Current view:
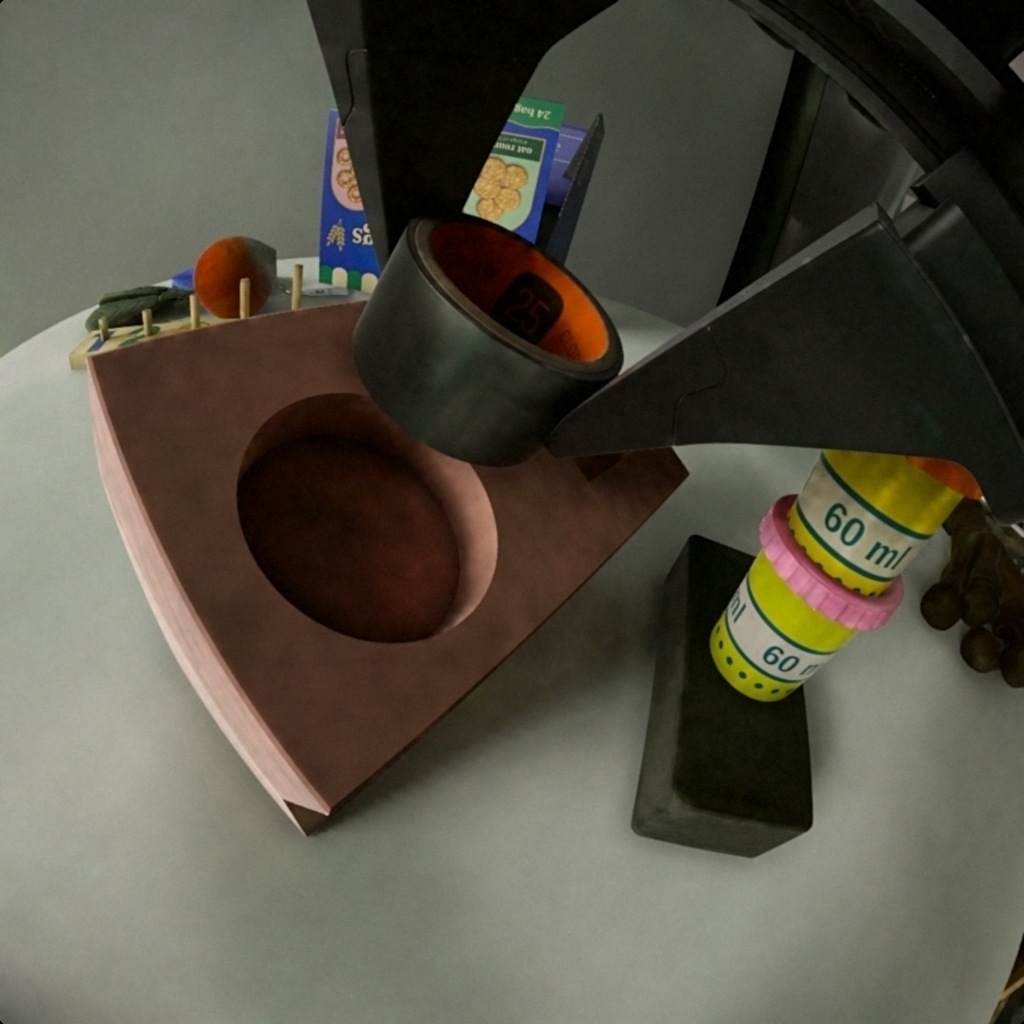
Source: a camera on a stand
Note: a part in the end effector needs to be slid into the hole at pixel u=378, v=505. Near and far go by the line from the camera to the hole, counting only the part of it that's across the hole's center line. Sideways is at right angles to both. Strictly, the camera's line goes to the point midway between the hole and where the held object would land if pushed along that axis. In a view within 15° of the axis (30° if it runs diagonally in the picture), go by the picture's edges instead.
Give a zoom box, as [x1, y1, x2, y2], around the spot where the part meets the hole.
[60, 150, 640, 730]
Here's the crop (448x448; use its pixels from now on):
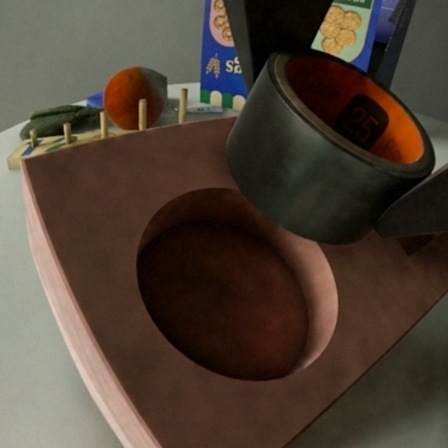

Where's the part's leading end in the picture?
[307, 174]

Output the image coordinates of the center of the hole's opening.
[245, 274]

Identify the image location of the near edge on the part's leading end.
[266, 221]

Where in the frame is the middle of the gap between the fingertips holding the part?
[317, 154]

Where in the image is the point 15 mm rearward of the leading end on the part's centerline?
[336, 135]

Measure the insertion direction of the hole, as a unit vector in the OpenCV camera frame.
[-0.57, 0.44, 0.69]

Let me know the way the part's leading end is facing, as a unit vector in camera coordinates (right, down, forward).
[-0.55, 0.48, 0.68]

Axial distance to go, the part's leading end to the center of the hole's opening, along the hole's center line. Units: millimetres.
11.5 mm

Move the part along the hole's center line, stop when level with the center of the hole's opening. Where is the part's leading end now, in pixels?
[287, 199]

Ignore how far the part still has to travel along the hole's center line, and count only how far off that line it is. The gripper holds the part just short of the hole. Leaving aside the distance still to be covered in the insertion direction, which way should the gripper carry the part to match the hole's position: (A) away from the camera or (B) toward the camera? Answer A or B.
B

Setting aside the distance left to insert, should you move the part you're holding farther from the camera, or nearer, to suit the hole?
Nearer

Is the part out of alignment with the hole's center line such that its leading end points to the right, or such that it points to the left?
right

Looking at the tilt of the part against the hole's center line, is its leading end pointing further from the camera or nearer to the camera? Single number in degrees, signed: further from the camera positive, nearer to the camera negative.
-1

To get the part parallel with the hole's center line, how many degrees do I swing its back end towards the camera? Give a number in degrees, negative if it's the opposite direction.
1
